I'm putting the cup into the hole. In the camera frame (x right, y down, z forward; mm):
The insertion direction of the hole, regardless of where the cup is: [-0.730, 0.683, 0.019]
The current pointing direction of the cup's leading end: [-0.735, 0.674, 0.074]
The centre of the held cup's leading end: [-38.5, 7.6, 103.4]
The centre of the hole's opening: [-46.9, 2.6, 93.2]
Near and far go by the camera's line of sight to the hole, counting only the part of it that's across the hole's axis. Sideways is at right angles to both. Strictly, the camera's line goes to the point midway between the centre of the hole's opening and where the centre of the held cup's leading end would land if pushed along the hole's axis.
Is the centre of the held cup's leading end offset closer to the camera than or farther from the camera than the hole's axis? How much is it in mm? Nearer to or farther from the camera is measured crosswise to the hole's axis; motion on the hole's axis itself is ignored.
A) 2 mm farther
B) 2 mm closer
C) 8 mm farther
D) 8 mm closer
C
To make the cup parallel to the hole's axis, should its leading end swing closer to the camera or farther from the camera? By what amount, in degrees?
Closer, 3°
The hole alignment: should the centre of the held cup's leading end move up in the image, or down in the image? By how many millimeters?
Up, 12 mm
